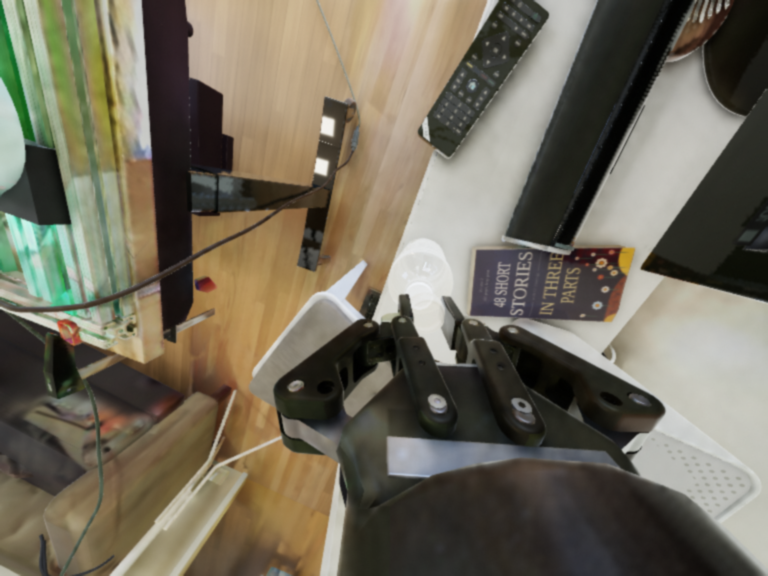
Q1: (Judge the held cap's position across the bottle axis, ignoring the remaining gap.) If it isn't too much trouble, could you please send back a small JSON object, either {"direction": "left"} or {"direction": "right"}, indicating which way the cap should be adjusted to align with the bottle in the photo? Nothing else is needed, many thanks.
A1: {"direction": "left"}

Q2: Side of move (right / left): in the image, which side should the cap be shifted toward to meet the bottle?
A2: Left

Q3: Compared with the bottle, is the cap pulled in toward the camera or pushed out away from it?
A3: Pushed out

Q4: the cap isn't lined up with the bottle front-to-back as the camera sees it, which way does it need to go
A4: forward, toward the camera

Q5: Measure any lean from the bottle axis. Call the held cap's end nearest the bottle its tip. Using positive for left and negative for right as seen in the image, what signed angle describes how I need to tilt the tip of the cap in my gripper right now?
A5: -9.6°

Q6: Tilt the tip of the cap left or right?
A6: Right

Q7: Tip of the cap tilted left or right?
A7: Left
